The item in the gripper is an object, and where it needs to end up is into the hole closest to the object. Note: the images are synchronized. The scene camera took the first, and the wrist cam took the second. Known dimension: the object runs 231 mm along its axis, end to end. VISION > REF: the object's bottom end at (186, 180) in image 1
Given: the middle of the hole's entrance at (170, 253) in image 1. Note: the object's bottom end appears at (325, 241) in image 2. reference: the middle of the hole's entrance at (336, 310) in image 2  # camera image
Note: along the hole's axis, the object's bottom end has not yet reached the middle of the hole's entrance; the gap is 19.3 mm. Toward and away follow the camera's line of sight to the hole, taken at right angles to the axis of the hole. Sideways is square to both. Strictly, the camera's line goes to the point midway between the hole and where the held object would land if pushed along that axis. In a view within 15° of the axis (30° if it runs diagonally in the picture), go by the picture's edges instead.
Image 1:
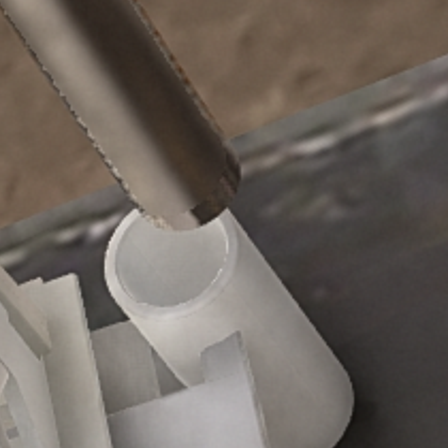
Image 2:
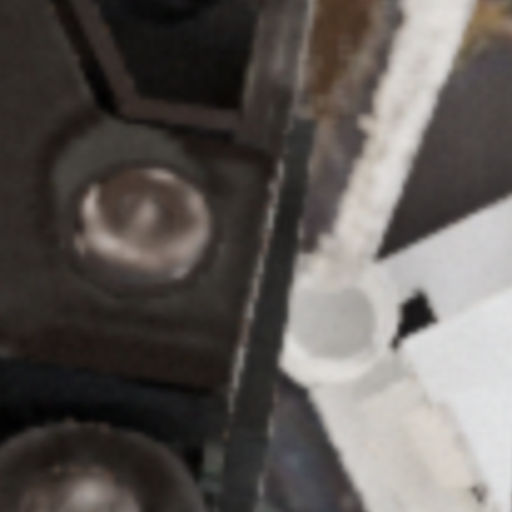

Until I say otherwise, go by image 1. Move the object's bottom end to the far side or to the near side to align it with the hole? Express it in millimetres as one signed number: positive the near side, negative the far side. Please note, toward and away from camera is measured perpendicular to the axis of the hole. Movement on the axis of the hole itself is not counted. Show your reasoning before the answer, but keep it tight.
Leading end at (186, 180), hole at (170, 253)
Gap along the axis ≈ 19.3 mm
Pushed straight in, it lands at (232, 243)
Its miss has a component of 28.7 px to the near side
Scale that way ≈ 5.95 px/mm
Offset = 28.7 / 5.95 = 4.8 mm
=> -4.8
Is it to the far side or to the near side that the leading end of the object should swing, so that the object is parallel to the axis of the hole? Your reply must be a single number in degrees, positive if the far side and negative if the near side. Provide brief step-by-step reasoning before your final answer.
If it were straight, the object would be seen about 34° from end-on
It's seen about 33° from end-on
Its top leans 34 - 33 = 1° to the near side, so its leading end points to the far side
=> -1
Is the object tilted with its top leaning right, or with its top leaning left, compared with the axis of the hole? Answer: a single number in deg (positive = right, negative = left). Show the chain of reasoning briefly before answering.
Leading end at (186, 180)
30 mm back along its center line: (116, 76)
If it were straight, that would be at (109, 75)
The difference has a component of 5.0 px right
At about 7.66 px/mm, that's 5.0 / 7.66 = 0.7 mm
Its top leans asin(0.7 / 30) = 1° that way, so its leading end points left
=> 1
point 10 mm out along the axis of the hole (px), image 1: (146, 221)
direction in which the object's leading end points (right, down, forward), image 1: [0.32, 0.45, 0.83]
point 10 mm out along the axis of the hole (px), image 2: (338, 305)
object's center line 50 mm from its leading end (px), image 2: (339, 181)
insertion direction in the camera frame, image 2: [-0.01, 0.16, 0.99]
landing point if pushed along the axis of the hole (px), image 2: (321, 255)
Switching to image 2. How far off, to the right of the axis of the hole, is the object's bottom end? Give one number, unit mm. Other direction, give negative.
-2.4
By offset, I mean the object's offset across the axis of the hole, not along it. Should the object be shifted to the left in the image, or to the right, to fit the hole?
It should be shifted to the right.
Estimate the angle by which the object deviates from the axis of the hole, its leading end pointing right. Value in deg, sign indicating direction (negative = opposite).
0
